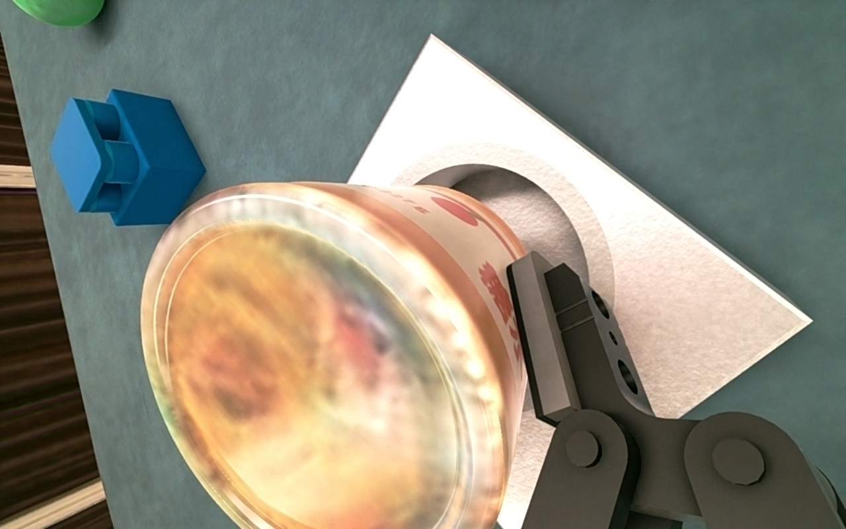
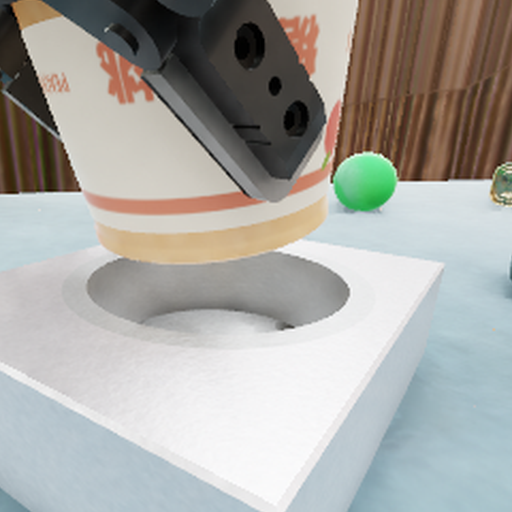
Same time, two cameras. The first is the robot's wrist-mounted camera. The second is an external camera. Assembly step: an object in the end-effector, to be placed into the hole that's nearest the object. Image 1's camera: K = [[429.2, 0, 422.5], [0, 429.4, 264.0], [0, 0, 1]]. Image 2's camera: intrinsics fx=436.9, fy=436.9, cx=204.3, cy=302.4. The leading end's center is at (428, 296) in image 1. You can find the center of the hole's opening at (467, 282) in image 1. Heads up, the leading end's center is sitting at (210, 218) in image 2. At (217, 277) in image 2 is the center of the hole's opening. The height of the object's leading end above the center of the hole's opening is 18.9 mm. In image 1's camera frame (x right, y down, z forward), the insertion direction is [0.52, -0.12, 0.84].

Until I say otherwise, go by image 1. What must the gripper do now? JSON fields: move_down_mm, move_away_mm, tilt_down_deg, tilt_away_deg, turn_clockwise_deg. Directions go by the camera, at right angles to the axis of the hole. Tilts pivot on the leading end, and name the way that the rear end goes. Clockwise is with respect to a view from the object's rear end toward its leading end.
{"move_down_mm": 0.1, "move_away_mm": -5.7, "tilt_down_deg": -10, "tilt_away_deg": 3, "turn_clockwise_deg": 0}
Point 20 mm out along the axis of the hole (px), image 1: (440, 292)
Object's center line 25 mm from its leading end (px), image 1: (392, 324)
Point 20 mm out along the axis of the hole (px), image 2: (219, 217)
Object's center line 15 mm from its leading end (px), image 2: (205, 171)
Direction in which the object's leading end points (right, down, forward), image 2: [0.11, 0.87, 0.48]
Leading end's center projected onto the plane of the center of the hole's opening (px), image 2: (209, 272)
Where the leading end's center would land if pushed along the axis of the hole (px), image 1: (454, 286)
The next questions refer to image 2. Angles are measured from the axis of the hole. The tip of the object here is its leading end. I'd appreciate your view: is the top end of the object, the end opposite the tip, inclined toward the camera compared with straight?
Yes
